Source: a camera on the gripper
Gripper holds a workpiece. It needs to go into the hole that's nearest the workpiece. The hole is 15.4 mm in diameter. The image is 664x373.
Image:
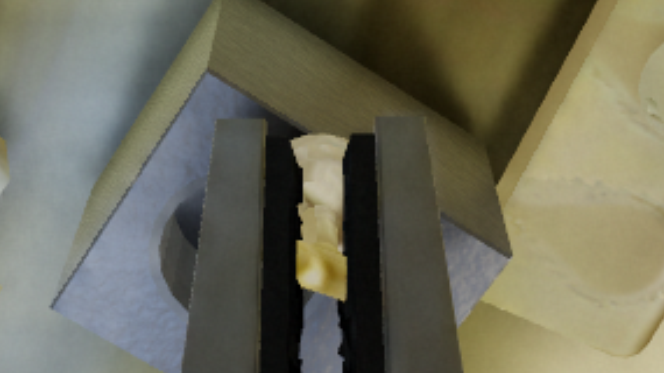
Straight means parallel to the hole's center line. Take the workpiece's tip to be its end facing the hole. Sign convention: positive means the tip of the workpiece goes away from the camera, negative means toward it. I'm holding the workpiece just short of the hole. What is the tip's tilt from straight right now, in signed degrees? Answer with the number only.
6
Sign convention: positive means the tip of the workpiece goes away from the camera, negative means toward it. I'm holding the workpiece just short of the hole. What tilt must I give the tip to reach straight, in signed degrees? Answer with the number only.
-6
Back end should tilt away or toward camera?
away
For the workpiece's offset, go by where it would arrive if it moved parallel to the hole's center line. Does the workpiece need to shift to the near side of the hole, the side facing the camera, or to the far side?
far
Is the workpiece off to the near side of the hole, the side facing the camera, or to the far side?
near
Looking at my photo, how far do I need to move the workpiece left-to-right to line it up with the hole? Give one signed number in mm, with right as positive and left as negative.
-6.8 mm
